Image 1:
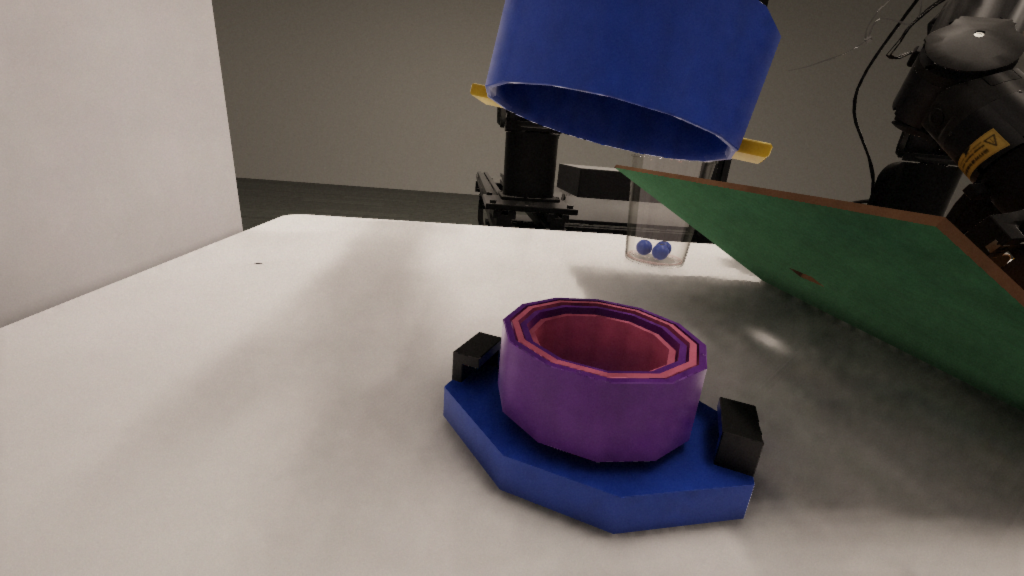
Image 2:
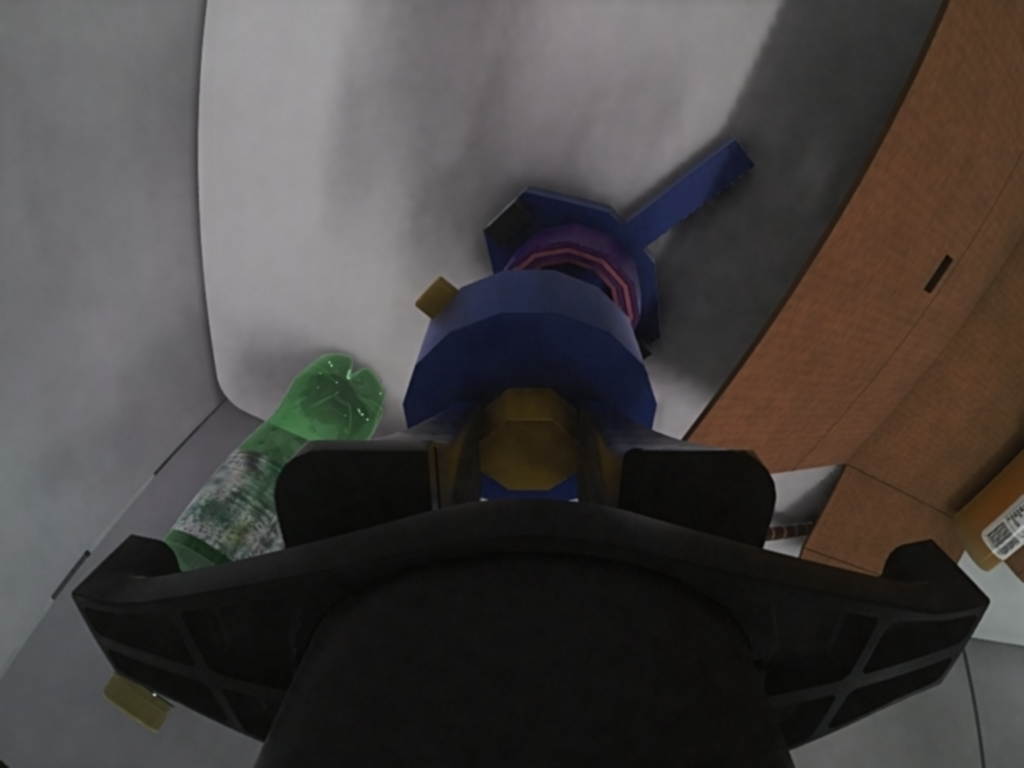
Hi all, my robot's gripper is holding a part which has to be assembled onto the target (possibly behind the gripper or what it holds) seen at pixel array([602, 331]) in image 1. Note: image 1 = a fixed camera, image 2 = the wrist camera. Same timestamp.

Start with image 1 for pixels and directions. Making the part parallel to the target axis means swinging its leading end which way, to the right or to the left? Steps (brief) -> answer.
Leading end at [605, 127]
30 mm back along its center line: [639, 13]
If it were straight, that would be at [622, 6]
The difference has a component of 18.3 px to the right
At about 3.83 px/mm, that's 18.3 / 3.83 = 4.8 mm
Its rear end leans asin(4.8 / 30) = 9° that way, so its leading end points to the left
=> Right
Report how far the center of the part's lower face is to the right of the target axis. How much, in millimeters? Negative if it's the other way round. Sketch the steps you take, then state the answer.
Leading end at [605, 127], target at [602, 331]
Gap along the axis ≈ 60.1 mm
Pushed straight on, it lands at [577, 321]
Its miss has a component of 25.6 px to the left
Scale that way ≈ 3.16 px/mm
Offset = 25.6 / 3.16 = 8.1 mm
=> -8.1
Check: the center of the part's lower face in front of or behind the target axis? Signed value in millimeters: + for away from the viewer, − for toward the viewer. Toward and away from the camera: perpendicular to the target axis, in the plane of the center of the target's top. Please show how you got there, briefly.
Image 1: leading end at [605, 127], target at [602, 331]
Image 2: leading end at [530, 370], target at [566, 310]
Let g be the gap along the axis, d the offset away from image 1's camera, and s the offset to the right in image 1
s ≈ -8.1 mm
In image 1 it looks 57.6 mm out along the axis: 0.93 g + 0.38 d + 0.01 s = 57.6
In image 2 it looks 21.9 mm out along the axis: 0.48 g - 0.81 d + 0.33 s = 21.9
Solving: g = 59.9 mm, d = 5.2 mm
=> 5.2
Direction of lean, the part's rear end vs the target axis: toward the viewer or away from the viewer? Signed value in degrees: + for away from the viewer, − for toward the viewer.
7
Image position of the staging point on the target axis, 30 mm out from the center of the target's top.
[617, 237]
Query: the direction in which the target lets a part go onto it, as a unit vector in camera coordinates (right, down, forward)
[-0.08, 0.95, 0.31]
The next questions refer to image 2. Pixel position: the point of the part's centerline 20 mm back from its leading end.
[529, 410]
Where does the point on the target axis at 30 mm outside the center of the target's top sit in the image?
[555, 347]
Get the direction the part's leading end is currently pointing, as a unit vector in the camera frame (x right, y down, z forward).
[0.03, -0.59, 0.81]
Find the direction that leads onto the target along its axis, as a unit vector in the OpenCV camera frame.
[0.23, -0.58, 0.78]
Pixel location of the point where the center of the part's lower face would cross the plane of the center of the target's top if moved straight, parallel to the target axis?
[558, 290]
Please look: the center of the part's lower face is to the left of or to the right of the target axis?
Left
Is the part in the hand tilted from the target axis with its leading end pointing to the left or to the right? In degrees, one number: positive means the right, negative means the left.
-11
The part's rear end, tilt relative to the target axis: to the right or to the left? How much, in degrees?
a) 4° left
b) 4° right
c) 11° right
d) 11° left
c
